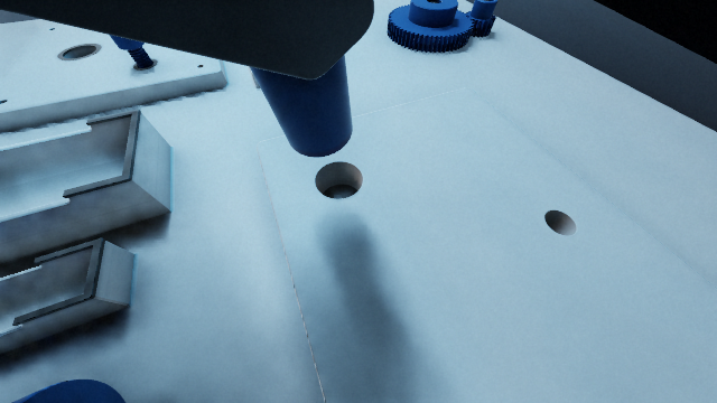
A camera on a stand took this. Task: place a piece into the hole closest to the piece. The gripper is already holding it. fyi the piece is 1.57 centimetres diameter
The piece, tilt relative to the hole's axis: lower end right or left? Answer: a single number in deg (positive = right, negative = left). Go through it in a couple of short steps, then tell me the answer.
Lower end at [320, 130]
10 mm back along its center line: [310, 97]
If it were straight, that would be at [313, 91]
The difference has a component of 4.4 px left
At about 4.98 px/mm, that's 4.4 / 4.98 = 0.9 mm
Its back end leans asin(0.9 / 10) = 5° that way, so its lower end points right
Final answer: 5
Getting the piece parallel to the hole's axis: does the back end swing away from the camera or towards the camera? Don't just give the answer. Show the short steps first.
If it were straight, the piece would be seen about 51° from end-on
It's seen about 42° from end-on
Its back end leans 51 - 42 = 9° towards the camera, so its lower end points away from the camera
Final answer: Away
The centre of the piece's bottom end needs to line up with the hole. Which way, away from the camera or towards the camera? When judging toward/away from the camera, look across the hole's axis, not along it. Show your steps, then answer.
Lower end at [320, 130], hole at [339, 179]
Gap along the axis ≈ 27.4 mm
Pushed straight in, it lands at [330, 196]
Its miss has a component of 16.1 px towards the camera
Scale that way ≈ 2.3 px/mm
Offset = 16.1 / 2.3 = 7.0 mm
Final answer: Away
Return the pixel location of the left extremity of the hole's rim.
[315, 181]
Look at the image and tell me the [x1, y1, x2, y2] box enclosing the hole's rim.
[315, 161, 362, 198]
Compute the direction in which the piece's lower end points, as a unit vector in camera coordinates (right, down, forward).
[0.05, 0.39, 0.92]
